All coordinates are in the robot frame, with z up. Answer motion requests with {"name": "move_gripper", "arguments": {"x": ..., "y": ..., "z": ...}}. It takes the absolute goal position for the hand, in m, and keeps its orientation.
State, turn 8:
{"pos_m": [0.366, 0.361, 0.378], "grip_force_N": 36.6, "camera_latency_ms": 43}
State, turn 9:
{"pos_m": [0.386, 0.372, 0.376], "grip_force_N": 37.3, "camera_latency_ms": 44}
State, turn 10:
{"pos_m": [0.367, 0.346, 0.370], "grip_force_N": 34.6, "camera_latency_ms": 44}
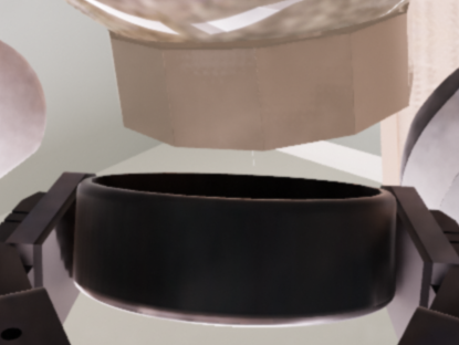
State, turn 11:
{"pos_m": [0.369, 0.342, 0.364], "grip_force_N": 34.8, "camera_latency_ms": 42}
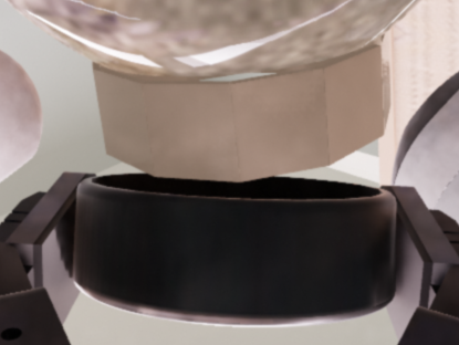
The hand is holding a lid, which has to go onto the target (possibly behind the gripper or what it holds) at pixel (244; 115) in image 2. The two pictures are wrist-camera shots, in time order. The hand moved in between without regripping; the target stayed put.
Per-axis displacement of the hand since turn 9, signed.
[-0.017, -0.030, -0.012]

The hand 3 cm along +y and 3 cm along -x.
{"name": "move_gripper", "arguments": {"x": 0.339, "y": 0.372, "z": 0.364}}

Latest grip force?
34.8 N
